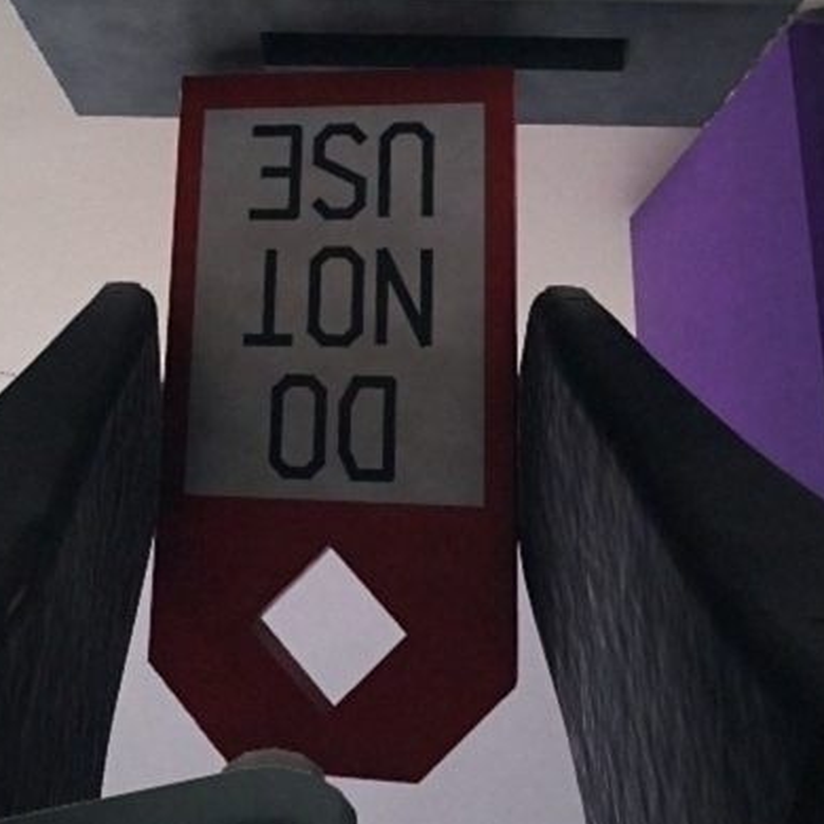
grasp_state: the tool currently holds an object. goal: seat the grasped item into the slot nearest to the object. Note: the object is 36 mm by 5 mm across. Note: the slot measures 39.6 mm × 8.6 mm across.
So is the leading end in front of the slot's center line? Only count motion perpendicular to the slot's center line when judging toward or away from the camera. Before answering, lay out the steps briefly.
Leading end at (347, 76), slot at (446, 52)
Gap along the axis ≈ 2.3 mm
Pushed straight in, it lands at (347, 57)
Its miss has a component of 5.7 px away from the viewer
Scale that way ≈ 3.84 px/mm
Offset = 5.7 / 3.84 = 1.5 mm
=> no

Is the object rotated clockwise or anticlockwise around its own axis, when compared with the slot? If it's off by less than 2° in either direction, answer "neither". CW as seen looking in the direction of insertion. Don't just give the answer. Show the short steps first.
Across its leading end, its midline runs from (187, 81) to (515, 71)
Matched to the slot, that would run from (180, 72) to (514, 80)
So it's rolled about 11° anticlockwise
=> anticlockwise

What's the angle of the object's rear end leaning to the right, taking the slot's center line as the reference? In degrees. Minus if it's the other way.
-1

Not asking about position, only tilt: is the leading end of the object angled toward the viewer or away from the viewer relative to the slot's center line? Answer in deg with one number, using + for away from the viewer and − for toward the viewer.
-7

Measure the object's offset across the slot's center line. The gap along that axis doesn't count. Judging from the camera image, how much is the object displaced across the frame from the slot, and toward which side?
10.7 mm toward the left

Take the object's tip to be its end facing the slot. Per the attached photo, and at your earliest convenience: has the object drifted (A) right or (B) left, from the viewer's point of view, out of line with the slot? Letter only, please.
B
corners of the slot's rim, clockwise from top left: (259, 31), (641, 38), (623, 71), (264, 65)
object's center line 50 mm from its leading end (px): (333, 561)
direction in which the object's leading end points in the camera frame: [0.03, -0.98, 0.22]
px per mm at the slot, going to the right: 9.4
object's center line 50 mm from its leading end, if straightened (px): (335, 564)
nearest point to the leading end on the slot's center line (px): (446, 71)
